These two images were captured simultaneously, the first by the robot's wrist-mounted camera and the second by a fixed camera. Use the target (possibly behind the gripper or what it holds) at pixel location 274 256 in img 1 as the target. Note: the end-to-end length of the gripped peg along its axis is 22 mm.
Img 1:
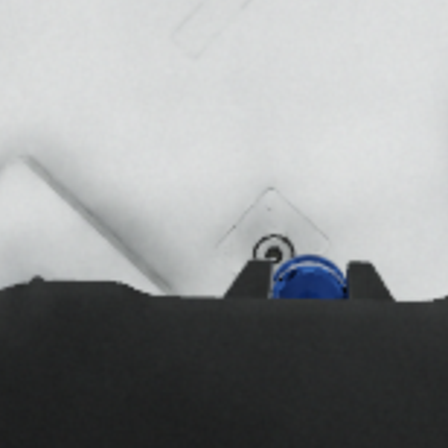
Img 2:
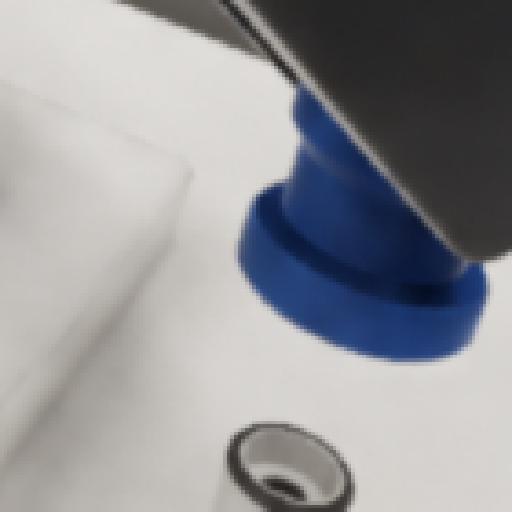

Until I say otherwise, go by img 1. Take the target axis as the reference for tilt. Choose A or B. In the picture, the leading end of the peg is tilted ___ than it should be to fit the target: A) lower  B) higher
A
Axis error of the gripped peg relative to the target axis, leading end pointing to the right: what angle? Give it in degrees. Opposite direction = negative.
+3
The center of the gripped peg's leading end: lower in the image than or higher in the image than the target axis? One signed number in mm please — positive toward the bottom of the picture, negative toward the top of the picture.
+4.7
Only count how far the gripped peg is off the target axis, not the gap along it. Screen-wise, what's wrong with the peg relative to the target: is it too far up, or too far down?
It's too far down on the screen.
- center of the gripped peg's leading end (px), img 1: [308, 295]
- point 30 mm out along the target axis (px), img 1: [277, 279]
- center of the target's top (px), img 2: [292, 464]
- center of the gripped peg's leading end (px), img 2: [353, 292]
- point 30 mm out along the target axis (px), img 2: [440, 26]
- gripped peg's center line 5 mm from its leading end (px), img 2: [380, 210]
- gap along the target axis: 16.1 mm
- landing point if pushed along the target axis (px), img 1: [304, 281]
